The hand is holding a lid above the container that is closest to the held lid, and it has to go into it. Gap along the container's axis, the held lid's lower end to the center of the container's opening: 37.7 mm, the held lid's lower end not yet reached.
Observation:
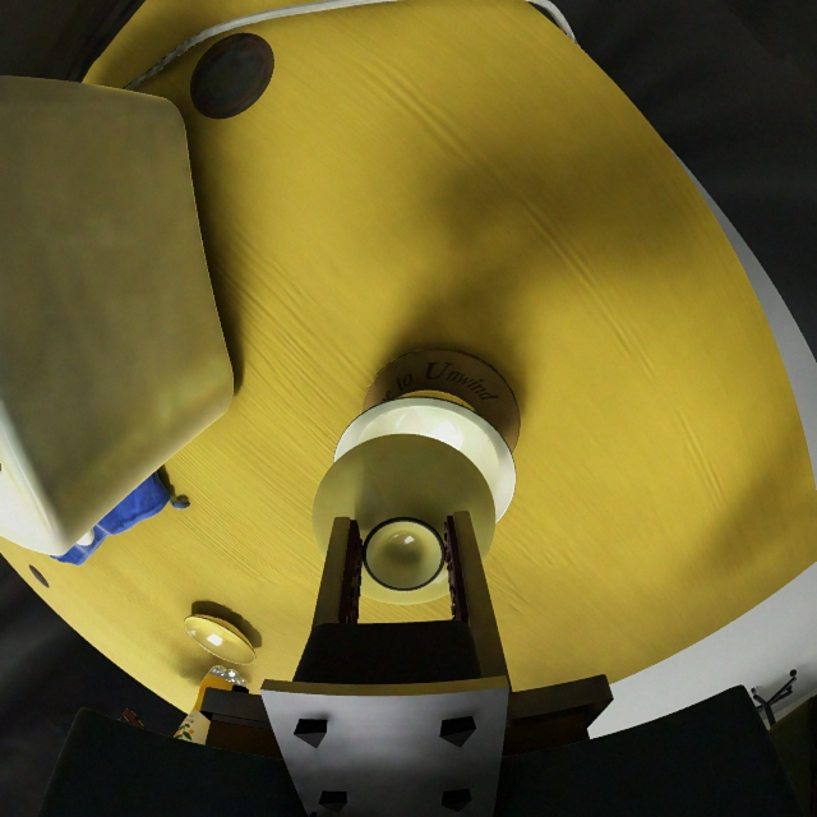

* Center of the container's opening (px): [422, 482]
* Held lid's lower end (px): [403, 524]
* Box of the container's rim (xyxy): [337, 400, 511, 545]
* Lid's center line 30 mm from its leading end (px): [403, 555]
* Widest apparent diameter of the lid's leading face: 182 px
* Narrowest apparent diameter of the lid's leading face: 169 px
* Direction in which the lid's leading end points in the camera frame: [-0.01, -0.07, 1.00]
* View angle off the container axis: 36°
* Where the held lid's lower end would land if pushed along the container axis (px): [415, 472]
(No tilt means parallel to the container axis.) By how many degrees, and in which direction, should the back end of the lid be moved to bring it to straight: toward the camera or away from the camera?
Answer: 23°, away from the camera
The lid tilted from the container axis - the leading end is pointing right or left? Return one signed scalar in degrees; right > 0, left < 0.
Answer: -5
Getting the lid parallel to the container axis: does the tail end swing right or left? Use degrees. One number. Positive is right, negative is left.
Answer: -5
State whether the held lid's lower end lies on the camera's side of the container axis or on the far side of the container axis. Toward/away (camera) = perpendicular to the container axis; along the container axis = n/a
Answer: Camera's side
